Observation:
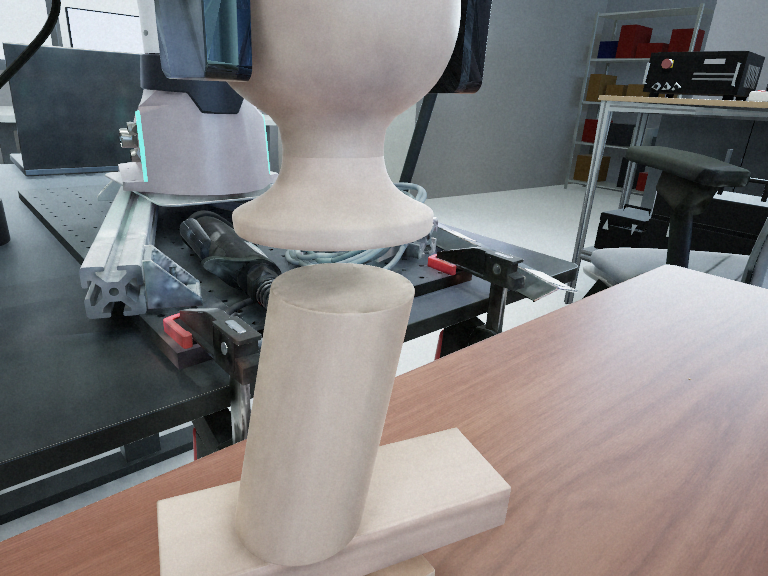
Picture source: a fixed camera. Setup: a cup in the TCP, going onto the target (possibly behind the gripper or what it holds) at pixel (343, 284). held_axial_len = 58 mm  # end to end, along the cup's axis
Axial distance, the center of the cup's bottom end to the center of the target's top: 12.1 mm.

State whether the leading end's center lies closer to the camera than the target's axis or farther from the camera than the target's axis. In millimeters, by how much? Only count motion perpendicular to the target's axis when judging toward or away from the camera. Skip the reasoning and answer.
farther, 1 mm
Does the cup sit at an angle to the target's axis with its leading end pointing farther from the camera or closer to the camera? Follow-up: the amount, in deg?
closer, 3°
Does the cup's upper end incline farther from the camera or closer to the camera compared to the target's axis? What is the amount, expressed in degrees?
farther, 3°
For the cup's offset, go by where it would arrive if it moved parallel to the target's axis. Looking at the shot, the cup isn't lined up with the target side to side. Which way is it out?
Left
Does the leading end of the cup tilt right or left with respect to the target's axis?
right
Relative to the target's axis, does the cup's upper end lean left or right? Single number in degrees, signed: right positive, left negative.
-2
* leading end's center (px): (335, 229)
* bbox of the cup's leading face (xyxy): [234, 213, 431, 253]
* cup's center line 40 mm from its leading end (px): (330, 19)
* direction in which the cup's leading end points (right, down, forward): [-0.01, 0.95, 0.31]
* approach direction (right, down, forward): [-0.06, 0.93, 0.36]
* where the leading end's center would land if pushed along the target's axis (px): (333, 282)
